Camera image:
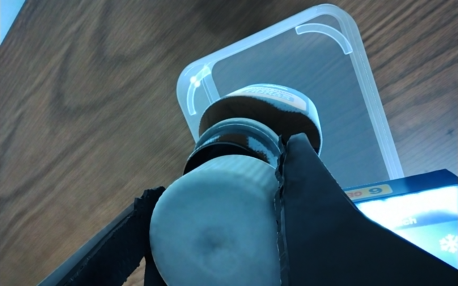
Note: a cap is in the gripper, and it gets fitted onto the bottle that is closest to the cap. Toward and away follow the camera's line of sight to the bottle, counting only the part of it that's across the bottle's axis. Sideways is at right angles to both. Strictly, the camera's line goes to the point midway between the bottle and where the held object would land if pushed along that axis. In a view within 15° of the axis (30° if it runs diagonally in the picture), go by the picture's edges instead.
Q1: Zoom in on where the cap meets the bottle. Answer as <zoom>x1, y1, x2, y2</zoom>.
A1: <zoom>140, 46, 380, 286</zoom>
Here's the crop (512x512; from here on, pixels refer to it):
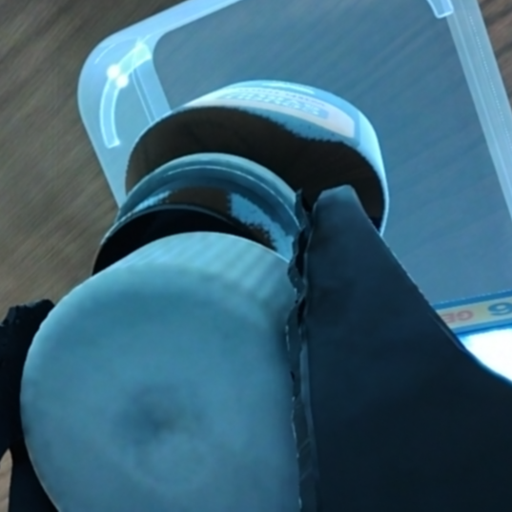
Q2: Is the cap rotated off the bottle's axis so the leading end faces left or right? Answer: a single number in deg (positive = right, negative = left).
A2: 5
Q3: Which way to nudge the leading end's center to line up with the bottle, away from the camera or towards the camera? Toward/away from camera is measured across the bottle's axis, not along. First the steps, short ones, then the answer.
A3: Leading end at [209, 367], bottle at [182, 304]
Gap along the axis ≈ 6.9 mm
Pushed straight on, it lands at [222, 338]
Its miss has a component of 10.7 px away from the camera
Scale that way ≈ 7.3 px/mm
Offset = 10.7 / 7.3 = 1.5 mm
Answer: towards
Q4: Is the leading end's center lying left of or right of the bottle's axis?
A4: right
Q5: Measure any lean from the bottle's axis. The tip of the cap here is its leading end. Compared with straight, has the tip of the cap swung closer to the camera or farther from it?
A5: farther
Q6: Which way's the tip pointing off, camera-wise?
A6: Away from the camera.
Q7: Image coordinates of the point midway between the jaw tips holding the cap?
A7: [193, 288]
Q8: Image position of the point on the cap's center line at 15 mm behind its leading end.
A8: [165, 431]
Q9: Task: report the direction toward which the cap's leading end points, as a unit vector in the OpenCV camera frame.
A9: [0.29, -0.13, 0.95]
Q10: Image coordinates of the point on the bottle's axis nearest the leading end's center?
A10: [166, 330]
